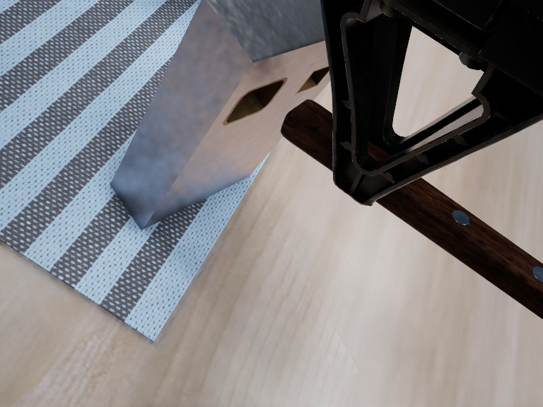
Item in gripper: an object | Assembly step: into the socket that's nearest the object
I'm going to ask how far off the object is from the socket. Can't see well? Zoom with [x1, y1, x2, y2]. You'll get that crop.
[200, 30, 350, 180]
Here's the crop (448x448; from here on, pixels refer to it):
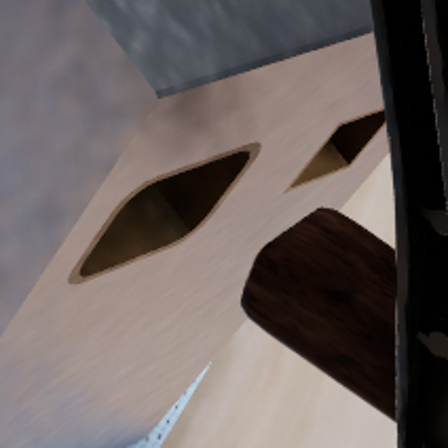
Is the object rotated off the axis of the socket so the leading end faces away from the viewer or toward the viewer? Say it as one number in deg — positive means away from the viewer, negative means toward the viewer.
4
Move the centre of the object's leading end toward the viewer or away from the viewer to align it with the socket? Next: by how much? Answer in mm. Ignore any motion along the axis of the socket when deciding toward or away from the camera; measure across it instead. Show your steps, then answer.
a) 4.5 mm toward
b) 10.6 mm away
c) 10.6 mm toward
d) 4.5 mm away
Leading end at (277, 253), socket at (165, 214)
Gap along the axis ≈ 10.1 mm
Pushed straight in, it lands at (223, 183)
Its miss has a component of 11.9 px away from the viewer
Scale that way ≈ 2.67 px/mm
Offset = 11.9 / 2.67 = 4.5 mm
=> a
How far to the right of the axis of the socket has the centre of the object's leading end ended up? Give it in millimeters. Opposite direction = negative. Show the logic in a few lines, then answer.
Leading end at (277, 253), socket at (165, 214)
Gap along the axis ≈ 10.1 mm
Pushed straight in, it lands at (223, 183)
Its miss has a component of 64.9 px to the right
Scale that way ≈ 9.04 px/mm
Offset = 64.9 / 9.04 = 7.2 mm
=> 7.2
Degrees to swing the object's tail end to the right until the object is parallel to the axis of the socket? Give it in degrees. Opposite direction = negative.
-17
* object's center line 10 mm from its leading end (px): (348, 303)
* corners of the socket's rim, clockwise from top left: (134, 189), (261, 143), (192, 235), (68, 284)
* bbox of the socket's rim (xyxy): [68, 143, 261, 284]
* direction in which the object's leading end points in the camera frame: [-0.78, -0.59, 0.23]
